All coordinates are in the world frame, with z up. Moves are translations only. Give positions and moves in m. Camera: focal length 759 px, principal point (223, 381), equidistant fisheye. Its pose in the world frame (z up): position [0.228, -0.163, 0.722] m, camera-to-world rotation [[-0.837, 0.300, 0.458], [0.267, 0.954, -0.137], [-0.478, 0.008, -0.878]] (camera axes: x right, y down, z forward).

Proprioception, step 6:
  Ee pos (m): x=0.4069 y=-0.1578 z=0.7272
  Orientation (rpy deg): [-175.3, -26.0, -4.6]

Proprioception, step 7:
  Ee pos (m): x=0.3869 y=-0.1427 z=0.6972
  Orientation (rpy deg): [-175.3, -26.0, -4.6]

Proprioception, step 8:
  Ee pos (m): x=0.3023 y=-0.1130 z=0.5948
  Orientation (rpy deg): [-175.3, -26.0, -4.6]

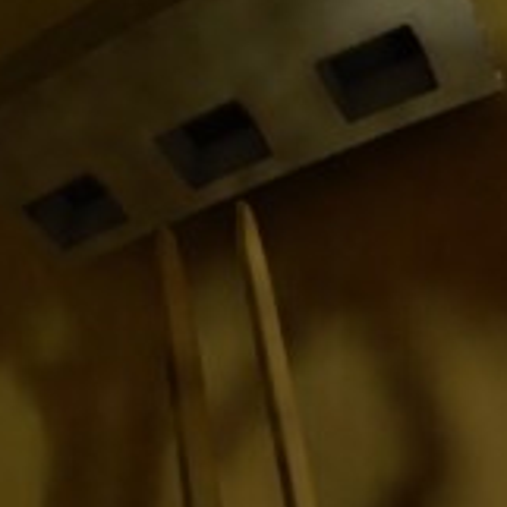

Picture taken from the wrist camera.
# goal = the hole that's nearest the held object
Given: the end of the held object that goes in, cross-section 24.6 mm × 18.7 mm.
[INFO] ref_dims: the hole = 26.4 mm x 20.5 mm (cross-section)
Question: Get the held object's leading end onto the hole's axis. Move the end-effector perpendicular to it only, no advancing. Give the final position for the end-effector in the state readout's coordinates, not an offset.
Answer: x=0.2939 y=-0.1187 z=0.6031

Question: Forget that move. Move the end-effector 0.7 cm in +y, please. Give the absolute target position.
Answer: x=0.3023 y=-0.1060 z=0.5948

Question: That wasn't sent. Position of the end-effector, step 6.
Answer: x=0.4069 y=-0.1578 z=0.7272
